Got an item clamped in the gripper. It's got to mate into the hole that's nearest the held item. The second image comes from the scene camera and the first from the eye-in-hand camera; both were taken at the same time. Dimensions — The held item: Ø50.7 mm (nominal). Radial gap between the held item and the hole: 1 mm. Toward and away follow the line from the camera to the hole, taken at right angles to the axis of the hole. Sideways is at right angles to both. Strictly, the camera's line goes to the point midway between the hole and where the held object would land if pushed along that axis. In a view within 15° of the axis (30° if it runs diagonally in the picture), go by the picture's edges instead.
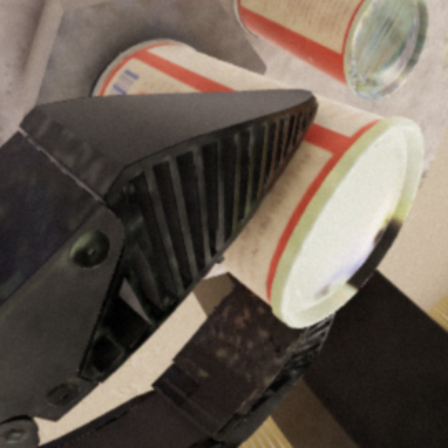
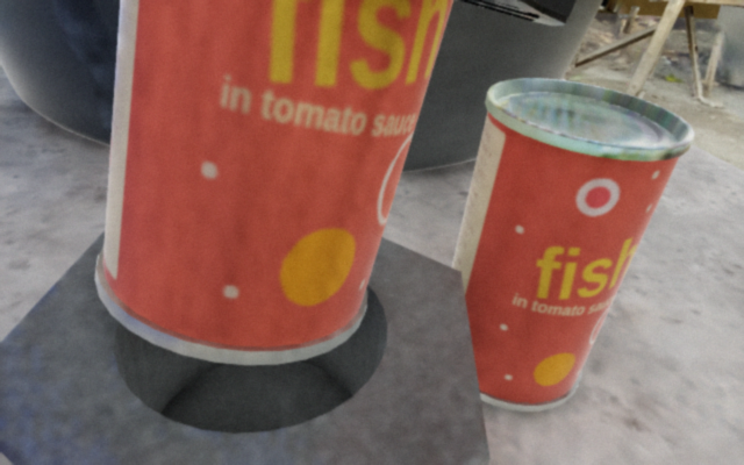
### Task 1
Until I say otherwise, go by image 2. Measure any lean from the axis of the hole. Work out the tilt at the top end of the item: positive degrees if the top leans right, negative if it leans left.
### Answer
+11°

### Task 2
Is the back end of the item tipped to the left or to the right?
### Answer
right

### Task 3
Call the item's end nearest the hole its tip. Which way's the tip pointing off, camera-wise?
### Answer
Toward the camera.

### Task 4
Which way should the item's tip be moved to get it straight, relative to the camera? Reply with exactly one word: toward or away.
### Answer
away

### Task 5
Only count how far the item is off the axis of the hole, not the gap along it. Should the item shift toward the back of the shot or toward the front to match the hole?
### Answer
Toward the front

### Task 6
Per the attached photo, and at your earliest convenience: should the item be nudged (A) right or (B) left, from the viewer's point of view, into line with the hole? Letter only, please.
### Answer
A

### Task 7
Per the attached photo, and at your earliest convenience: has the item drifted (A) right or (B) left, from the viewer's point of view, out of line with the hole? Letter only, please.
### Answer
B
